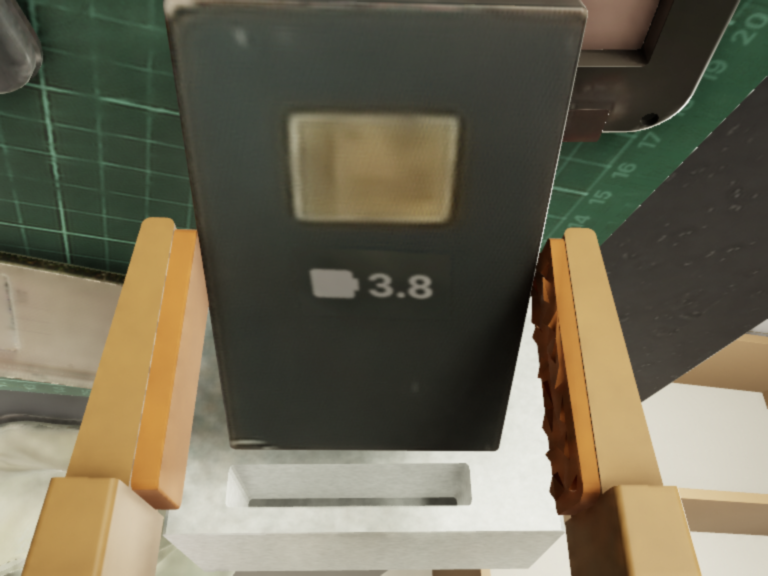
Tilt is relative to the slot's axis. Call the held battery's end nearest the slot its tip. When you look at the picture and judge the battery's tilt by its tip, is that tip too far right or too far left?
The tip is too far left.

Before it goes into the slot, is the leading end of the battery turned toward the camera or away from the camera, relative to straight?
toward

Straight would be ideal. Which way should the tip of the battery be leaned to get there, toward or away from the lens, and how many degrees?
Away from the lens, 20°

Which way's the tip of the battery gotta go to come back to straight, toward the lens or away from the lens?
Away

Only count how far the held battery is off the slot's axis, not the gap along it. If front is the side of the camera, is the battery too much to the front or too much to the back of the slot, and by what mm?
Too much to the front, 1.1 mm.

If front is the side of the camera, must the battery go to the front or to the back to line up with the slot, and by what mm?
To the back, 1.1 mm.

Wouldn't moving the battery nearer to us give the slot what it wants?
No

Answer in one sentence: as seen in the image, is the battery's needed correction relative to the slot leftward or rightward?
Its needed correction is leftward.

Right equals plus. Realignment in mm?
-3.7 mm
